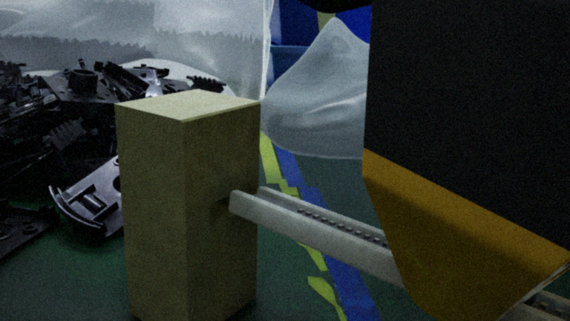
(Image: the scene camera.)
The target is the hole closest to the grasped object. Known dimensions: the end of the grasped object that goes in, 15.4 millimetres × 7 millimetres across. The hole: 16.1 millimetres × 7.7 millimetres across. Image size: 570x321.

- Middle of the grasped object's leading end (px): [245, 197]
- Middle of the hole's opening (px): [227, 207]
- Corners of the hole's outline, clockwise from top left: [209, 204], [243, 189], [243, 210], [209, 227]
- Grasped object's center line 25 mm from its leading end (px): [307, 223]
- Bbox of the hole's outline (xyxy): [209, 189, 243, 227]
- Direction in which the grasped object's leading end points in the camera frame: [-0.74, -0.23, 0.63]
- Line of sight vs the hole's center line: 53°

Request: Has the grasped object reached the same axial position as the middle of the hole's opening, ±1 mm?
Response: No
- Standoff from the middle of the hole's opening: 6.4 mm
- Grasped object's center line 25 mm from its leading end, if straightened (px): [313, 220]
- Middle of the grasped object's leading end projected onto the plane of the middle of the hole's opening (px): [230, 192]

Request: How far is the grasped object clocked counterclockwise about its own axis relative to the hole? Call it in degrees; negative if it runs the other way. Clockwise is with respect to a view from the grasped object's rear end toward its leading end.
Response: -10

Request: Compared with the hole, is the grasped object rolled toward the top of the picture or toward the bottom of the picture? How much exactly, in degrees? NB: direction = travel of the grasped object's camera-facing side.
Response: 10° up

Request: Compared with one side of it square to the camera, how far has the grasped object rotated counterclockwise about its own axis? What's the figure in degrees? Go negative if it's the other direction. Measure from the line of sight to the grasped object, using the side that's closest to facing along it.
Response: 22

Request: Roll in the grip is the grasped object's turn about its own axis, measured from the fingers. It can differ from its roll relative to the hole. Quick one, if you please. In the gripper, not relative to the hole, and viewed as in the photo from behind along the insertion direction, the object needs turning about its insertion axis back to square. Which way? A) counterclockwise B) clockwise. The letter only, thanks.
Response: B

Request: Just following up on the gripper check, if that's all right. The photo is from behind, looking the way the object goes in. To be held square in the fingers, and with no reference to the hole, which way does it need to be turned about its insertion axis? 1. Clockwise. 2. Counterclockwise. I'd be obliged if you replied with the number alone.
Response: 1

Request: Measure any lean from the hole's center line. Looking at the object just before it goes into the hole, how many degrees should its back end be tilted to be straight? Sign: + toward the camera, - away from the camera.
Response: -7°

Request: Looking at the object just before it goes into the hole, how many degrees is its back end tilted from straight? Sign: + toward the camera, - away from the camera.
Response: +7°

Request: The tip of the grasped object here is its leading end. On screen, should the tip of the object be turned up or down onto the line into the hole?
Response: down

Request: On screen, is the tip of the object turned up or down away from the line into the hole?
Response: up
